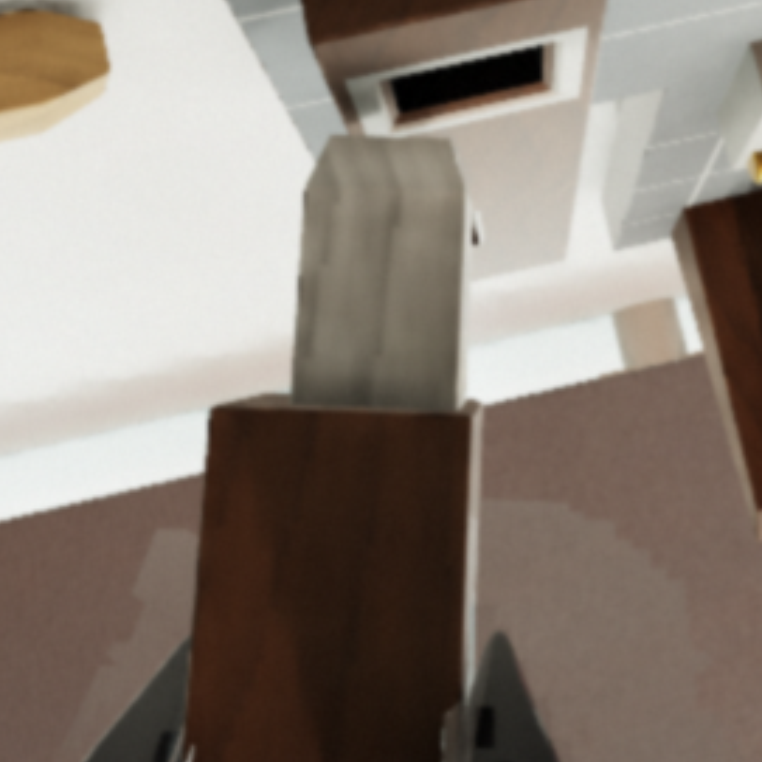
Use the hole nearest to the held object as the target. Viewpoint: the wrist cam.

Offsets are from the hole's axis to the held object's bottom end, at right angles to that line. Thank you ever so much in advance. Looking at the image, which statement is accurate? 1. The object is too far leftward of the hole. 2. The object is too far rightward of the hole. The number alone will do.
1
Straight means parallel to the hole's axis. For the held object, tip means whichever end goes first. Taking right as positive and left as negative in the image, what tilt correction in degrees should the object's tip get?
-14.7°
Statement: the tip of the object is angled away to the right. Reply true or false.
true
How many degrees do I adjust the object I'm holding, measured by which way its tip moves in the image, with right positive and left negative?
-14.7°
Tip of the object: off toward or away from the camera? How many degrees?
Toward, 6.7°
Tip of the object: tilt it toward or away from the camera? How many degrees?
Away, 6.7°
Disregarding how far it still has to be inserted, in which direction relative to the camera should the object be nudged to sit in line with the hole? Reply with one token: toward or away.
away
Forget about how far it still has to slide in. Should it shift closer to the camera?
No
